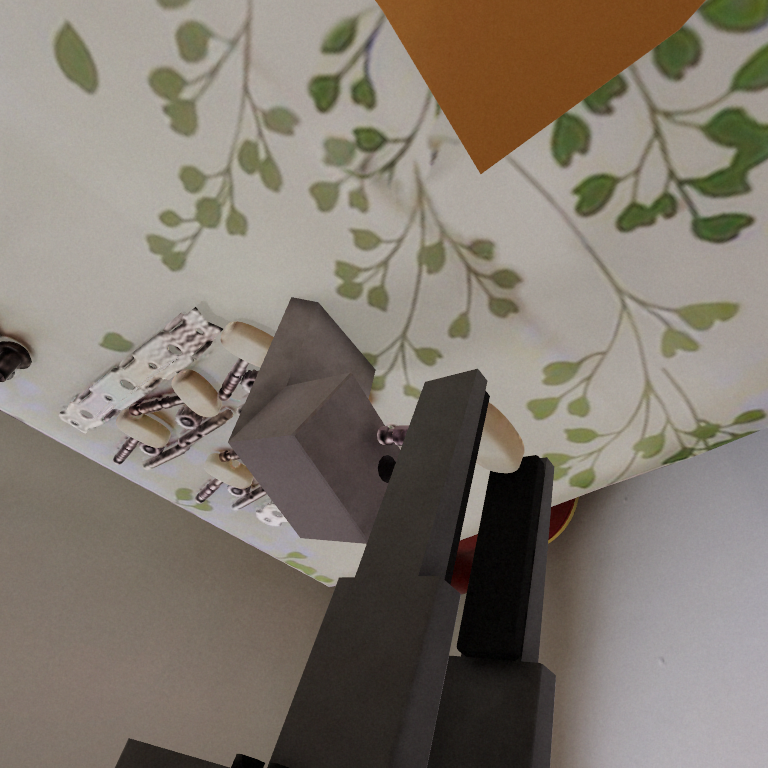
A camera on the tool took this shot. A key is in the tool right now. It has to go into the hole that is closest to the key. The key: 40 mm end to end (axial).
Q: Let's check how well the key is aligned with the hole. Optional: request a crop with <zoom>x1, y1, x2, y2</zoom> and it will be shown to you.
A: <zoom>300, 340, 470, 510</zoom>
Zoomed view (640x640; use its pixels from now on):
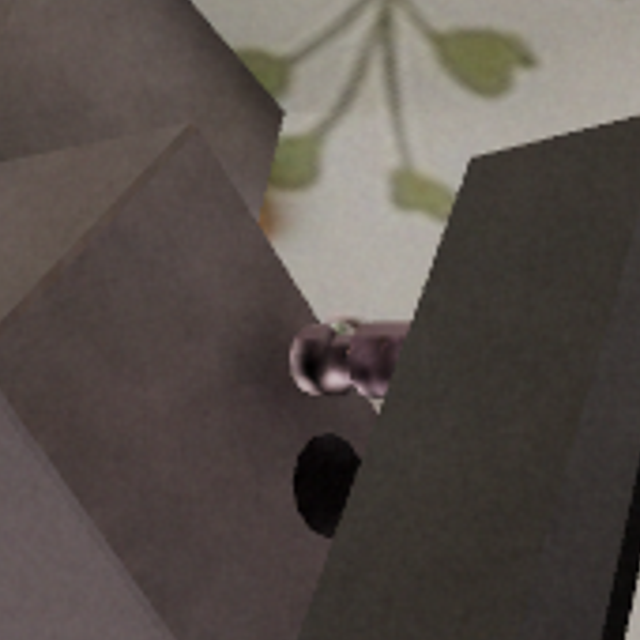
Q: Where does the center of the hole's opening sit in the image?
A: (330, 485)
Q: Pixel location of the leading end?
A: (314, 359)
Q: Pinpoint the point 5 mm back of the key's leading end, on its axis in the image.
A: (366, 359)
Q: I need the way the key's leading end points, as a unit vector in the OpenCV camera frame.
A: [-0.71, 0.06, 0.70]
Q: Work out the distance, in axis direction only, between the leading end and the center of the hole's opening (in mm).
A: 0.9 mm
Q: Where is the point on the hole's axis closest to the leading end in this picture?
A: (339, 484)
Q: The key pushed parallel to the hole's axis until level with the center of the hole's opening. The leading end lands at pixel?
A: (305, 359)
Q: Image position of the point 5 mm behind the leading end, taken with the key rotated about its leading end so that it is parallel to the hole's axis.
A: (365, 354)
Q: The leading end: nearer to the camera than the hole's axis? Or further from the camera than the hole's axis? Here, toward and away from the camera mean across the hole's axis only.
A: Nearer
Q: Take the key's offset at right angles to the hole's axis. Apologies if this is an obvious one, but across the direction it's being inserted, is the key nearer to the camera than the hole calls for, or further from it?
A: nearer
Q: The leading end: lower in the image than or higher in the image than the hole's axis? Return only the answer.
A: Higher
